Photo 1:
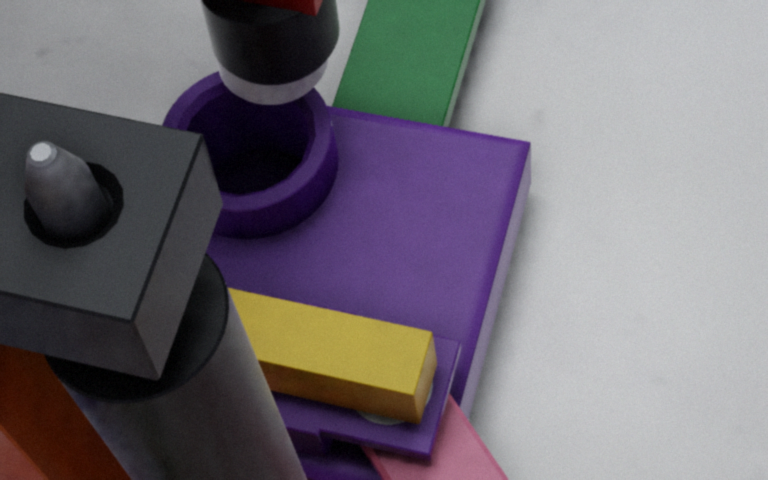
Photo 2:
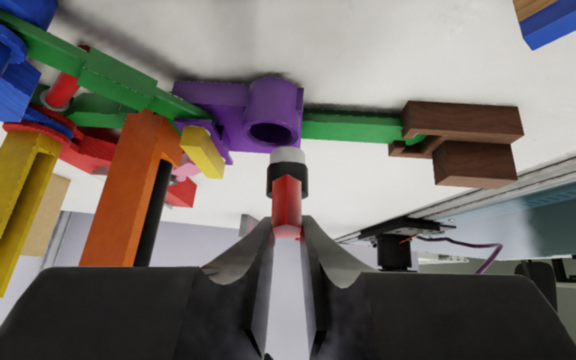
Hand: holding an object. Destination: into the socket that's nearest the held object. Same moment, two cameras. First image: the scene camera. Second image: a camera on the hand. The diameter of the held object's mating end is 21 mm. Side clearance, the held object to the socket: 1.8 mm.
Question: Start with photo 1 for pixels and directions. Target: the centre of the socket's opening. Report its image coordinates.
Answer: (244, 135)
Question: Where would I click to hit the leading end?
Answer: (274, 67)
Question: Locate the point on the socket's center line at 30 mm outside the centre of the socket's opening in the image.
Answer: (214, 41)
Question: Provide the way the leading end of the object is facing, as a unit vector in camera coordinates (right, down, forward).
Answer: [0.07, 0.54, 0.84]
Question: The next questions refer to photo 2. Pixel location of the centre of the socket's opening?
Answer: (270, 135)
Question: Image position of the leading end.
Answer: (287, 152)
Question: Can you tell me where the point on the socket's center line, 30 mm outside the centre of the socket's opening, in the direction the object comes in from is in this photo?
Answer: (264, 183)
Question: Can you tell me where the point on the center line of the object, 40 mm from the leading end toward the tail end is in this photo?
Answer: (287, 220)
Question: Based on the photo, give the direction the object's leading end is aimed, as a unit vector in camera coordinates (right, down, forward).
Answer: [0.01, -0.95, 0.33]
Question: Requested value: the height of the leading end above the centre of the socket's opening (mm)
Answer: 9 mm
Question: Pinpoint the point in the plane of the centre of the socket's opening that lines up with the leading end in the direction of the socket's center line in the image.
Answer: (288, 139)
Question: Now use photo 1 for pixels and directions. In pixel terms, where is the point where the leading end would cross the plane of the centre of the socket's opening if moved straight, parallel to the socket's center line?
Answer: (281, 93)
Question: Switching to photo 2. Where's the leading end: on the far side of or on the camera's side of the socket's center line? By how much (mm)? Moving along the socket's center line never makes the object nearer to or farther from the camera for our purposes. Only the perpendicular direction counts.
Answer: Far side, 3 mm
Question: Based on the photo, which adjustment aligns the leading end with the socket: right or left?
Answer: Left
